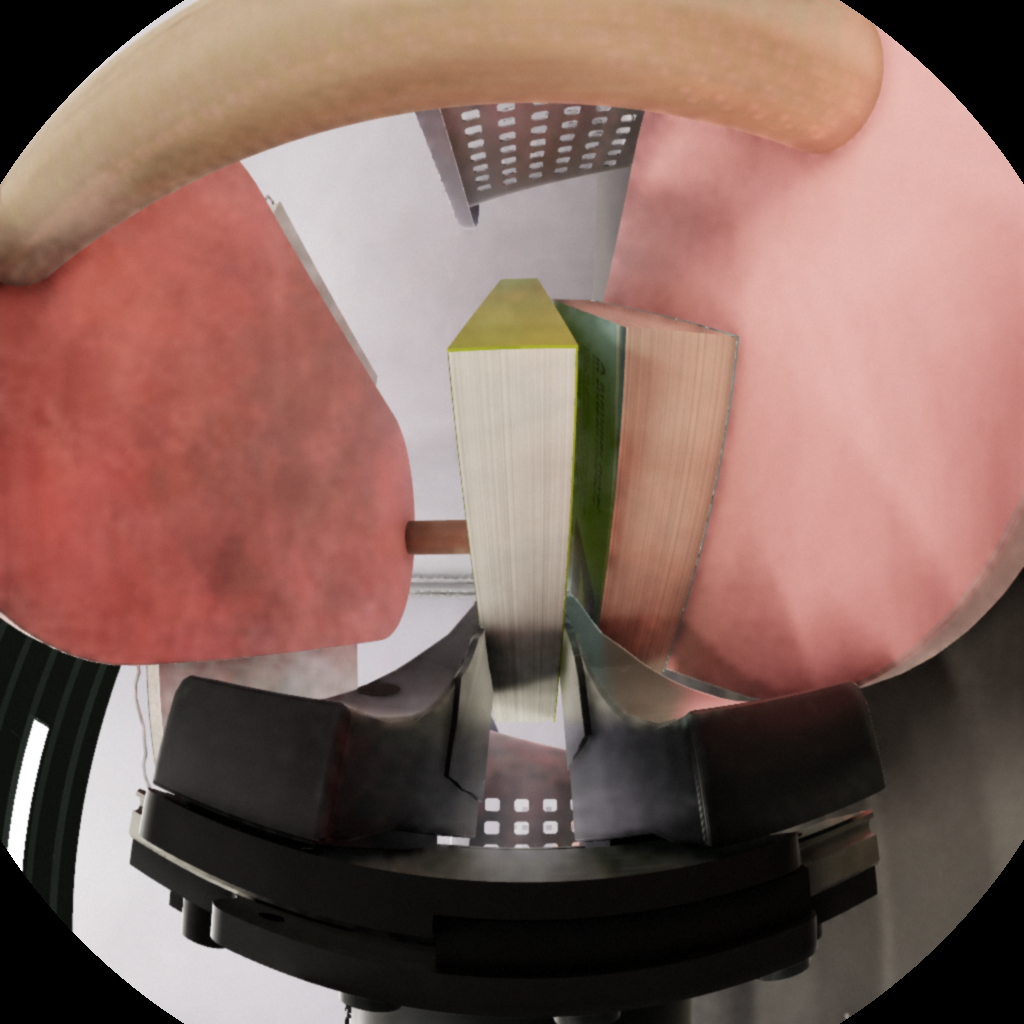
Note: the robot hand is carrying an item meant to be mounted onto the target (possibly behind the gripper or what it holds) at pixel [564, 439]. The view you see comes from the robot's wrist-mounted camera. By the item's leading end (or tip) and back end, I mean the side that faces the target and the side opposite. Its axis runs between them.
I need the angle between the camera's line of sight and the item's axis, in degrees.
87.2

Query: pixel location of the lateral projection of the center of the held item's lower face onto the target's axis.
(545,440)

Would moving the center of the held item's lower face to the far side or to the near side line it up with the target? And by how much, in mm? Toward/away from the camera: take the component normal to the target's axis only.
Hard to tell from this view: somewhere between 6.0 mm to the near side and 14.0 mm to the far side. A closer look or another angle would help.

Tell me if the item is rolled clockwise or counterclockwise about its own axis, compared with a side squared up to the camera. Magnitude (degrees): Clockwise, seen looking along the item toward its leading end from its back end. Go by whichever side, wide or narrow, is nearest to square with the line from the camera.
25.3 deg clockwise

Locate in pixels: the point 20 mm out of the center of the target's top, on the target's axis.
(521,440)

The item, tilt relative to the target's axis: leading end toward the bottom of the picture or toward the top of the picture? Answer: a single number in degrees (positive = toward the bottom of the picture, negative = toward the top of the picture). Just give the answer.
+0.1

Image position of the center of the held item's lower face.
(547,438)

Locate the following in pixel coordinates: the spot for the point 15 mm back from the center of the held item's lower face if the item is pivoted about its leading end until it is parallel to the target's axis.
(513,439)

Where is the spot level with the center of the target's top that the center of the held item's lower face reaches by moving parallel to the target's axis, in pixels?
(566,438)

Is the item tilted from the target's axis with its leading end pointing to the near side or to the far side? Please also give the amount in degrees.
0.7 deg to the near side

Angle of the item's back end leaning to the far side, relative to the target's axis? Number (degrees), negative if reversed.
+0.7

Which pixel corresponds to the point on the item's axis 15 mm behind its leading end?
(513,439)

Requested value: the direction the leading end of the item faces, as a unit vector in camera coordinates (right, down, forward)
[1.00, -0.02, -0.04]

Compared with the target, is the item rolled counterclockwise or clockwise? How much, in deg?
4.7 deg clockwise

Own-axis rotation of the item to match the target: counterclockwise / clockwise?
counterclockwise
